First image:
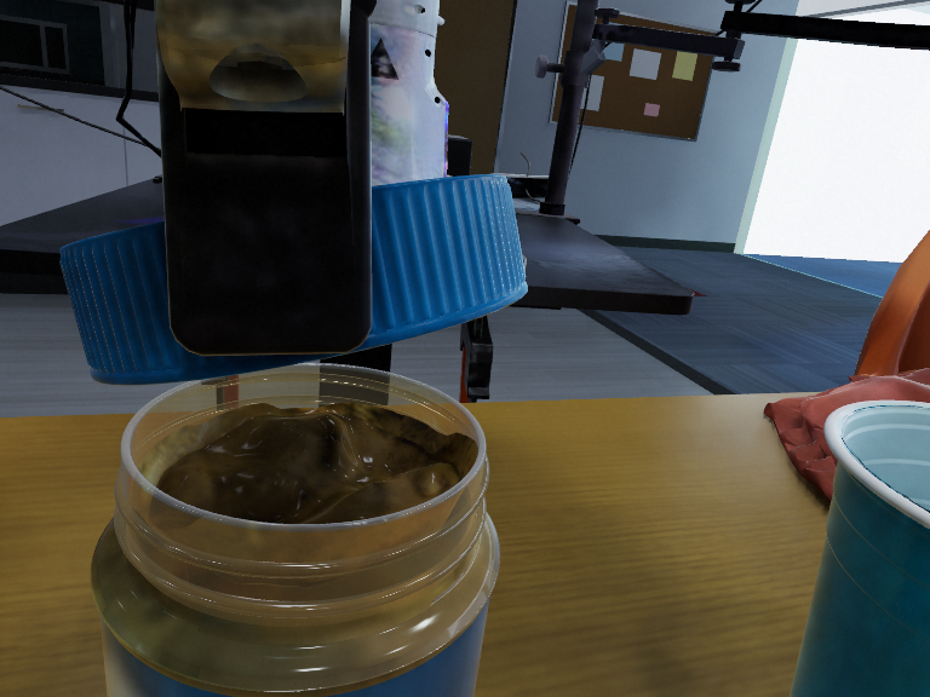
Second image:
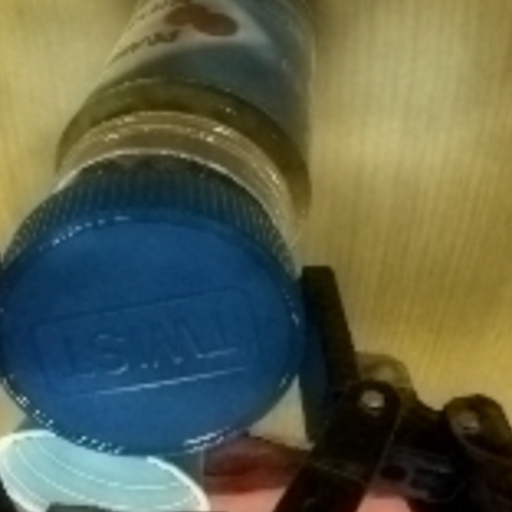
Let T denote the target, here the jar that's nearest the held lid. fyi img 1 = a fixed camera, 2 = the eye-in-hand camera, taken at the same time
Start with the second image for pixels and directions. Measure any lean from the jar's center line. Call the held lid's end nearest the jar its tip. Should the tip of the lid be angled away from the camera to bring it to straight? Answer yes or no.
no
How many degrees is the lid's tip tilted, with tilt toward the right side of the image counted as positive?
-8°
